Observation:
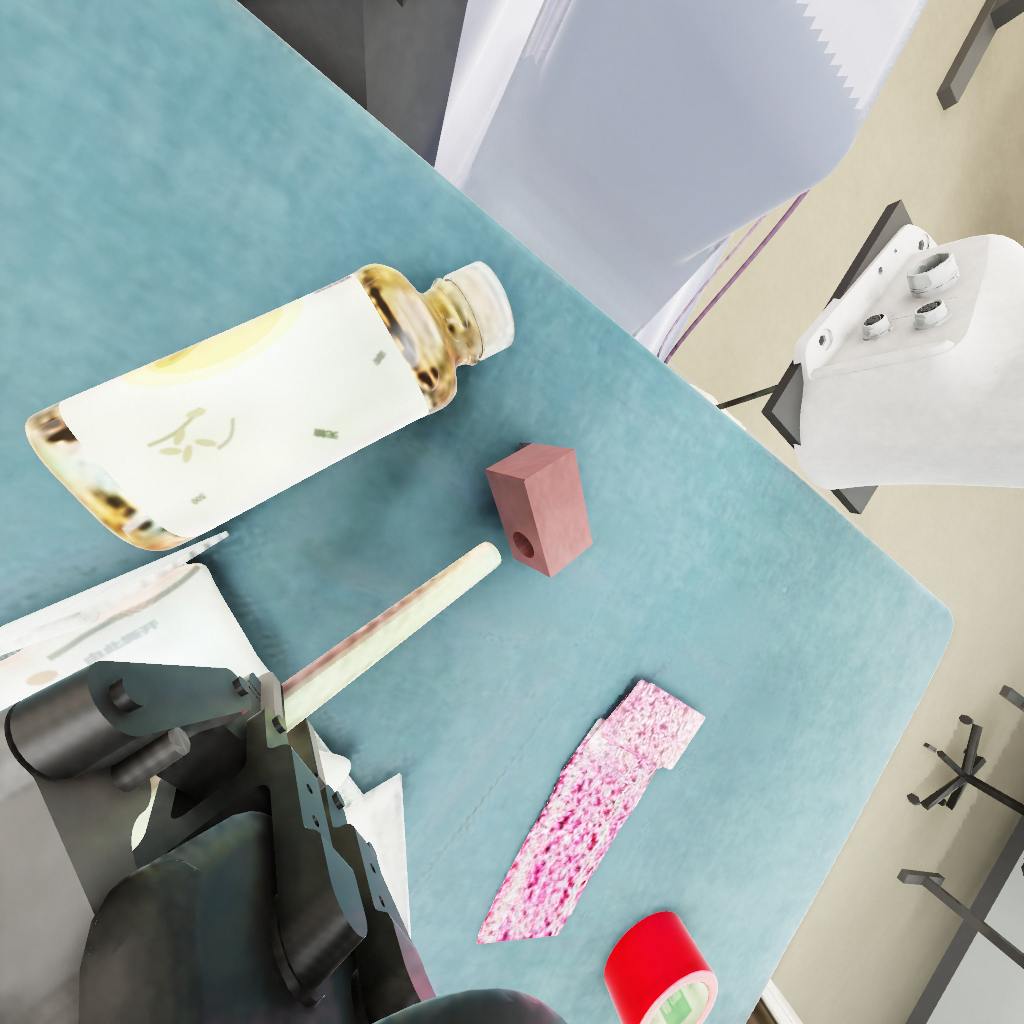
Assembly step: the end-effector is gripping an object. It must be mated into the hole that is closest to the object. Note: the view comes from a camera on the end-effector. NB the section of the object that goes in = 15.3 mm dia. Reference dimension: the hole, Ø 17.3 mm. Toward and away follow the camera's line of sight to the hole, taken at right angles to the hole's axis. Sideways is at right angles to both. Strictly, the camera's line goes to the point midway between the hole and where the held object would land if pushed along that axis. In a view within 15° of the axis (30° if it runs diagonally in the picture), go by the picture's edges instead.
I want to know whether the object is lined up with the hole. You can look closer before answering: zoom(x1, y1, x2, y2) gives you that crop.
zoom(390, 460, 540, 610)
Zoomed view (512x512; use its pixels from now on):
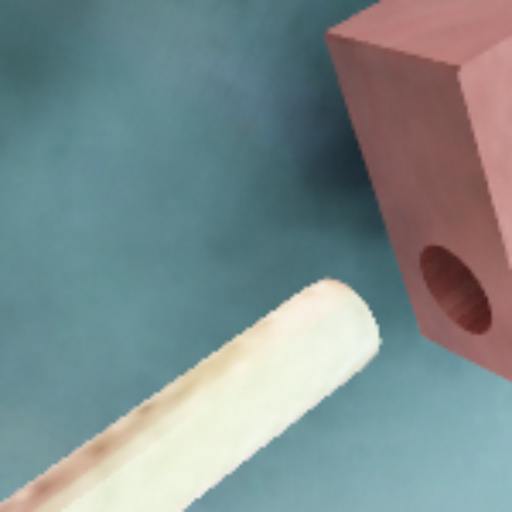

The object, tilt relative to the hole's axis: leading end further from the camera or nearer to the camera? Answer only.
further

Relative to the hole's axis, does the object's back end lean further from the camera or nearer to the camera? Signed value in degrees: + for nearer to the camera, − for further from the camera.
+6

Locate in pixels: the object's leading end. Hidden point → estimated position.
[352, 314]

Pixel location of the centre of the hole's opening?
[455, 289]

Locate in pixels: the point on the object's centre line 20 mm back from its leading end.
[258, 384]

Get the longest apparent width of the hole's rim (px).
105

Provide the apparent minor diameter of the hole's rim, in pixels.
47

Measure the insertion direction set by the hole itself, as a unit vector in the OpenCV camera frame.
[0.74, -0.49, 0.47]

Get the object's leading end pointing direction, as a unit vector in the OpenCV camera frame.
[0.68, -0.47, 0.56]

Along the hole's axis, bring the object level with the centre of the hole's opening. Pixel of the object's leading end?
[432, 258]
